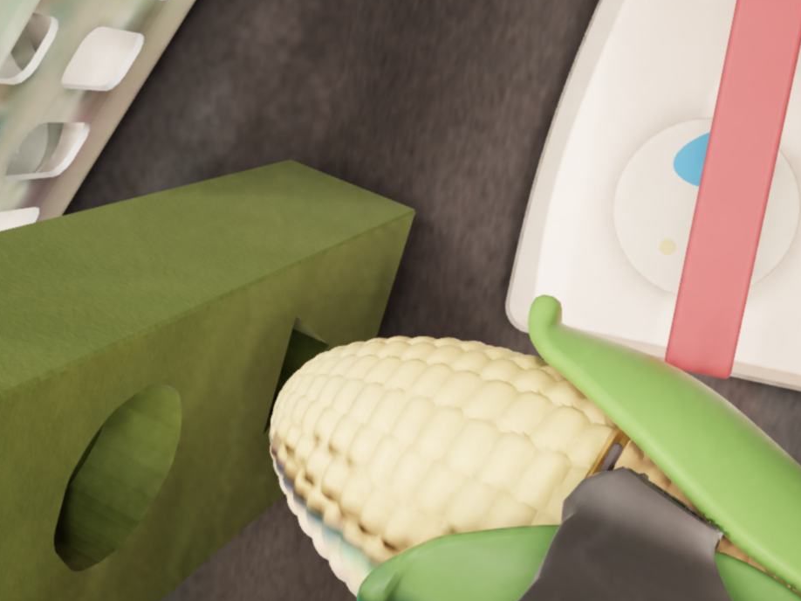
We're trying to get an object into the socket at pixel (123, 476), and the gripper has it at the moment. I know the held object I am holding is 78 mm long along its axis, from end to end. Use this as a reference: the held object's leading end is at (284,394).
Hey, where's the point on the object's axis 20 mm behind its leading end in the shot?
(416,465)

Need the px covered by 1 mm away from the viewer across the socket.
2.9

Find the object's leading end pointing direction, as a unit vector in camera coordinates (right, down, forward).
[-0.85, -0.42, 0.32]

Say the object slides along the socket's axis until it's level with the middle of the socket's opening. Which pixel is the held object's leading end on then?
(144,329)

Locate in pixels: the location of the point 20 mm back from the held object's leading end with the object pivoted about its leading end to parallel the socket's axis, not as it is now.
(421,459)

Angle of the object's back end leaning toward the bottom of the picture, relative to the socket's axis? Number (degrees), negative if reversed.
3

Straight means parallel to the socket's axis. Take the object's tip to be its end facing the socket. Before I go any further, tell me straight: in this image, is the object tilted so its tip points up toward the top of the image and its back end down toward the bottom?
Yes

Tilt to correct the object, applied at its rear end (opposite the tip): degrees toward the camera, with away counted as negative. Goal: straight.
-3°

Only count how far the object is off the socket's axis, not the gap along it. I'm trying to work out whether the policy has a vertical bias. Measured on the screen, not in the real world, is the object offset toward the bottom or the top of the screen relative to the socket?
Top

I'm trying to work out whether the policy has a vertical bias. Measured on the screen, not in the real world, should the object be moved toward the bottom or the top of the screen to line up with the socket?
Bottom

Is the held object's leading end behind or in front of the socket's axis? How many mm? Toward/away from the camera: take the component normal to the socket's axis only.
in front, 16 mm

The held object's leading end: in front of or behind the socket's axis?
in front
